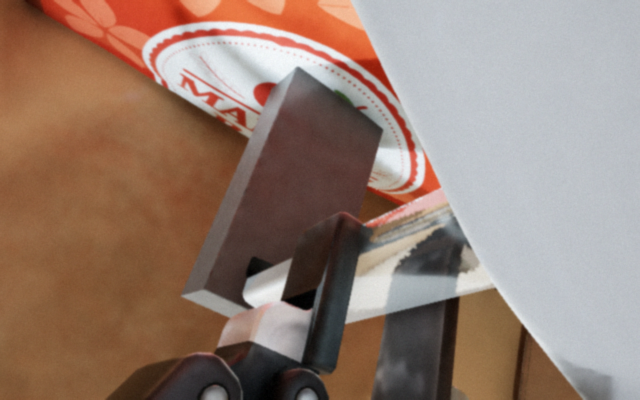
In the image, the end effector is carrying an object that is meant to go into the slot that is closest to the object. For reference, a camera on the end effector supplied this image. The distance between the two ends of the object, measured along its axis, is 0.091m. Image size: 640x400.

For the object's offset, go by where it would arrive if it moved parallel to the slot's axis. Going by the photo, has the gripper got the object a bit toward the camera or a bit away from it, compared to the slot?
A bit toward the camera, 10.3 mm.
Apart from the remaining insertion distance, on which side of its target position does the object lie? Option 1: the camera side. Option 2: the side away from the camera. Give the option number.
1
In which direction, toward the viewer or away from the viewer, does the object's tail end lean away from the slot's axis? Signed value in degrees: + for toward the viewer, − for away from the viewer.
-4
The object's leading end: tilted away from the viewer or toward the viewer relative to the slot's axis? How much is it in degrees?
Toward, 4°
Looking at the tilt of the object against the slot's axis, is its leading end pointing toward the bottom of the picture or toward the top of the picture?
Down
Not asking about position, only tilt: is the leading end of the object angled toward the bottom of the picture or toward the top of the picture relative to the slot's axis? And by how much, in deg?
Down, 5°
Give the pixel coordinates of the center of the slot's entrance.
(283, 284)
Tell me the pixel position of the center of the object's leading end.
(281, 306)
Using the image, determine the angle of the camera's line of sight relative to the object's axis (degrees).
33°
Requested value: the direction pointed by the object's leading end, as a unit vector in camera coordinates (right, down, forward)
[-0.58, 0.34, 0.74]
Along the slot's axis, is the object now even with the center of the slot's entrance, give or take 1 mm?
No
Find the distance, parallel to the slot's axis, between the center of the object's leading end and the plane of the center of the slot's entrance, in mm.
14.5 mm
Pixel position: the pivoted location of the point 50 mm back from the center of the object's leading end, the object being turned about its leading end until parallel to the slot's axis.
(376, 292)
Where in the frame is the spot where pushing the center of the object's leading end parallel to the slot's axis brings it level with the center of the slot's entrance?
(262, 309)
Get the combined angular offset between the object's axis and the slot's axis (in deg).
7°
